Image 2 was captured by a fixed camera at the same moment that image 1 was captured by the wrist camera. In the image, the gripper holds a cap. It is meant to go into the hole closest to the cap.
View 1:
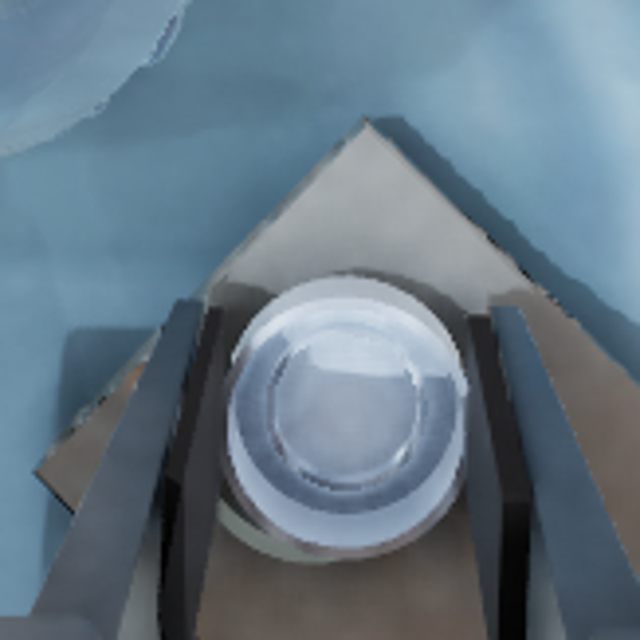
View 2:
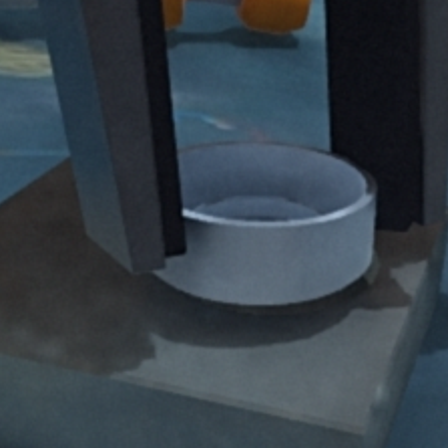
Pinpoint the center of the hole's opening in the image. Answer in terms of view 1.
(312, 434)
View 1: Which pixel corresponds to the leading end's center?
(346, 396)
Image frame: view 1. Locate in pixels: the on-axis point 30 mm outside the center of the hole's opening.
(306, 511)
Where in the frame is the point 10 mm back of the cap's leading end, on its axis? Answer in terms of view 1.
(345, 422)
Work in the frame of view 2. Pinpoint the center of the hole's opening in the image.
(269, 255)
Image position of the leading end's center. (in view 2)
(259, 253)
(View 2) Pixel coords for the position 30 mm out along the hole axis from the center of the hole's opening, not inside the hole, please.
(276, 73)
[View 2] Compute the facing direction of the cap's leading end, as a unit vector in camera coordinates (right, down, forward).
[-0.09, 0.88, 0.47]
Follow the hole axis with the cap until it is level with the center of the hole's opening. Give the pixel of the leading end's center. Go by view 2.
(258, 279)
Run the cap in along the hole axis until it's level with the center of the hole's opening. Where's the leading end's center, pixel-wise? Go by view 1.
(345, 387)
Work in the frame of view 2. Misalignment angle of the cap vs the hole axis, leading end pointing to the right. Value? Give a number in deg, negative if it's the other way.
1
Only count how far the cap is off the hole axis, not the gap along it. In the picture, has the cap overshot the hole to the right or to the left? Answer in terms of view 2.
It has overshot to the left.
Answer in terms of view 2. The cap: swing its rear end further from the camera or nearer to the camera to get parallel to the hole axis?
nearer
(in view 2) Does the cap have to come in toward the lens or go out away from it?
out
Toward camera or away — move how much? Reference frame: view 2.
8.0 mm away from the camera.
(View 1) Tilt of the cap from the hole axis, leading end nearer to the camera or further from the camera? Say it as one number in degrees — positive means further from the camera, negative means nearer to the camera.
-4
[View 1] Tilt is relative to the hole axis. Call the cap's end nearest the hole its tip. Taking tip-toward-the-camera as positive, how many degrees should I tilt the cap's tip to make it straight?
-4 degrees
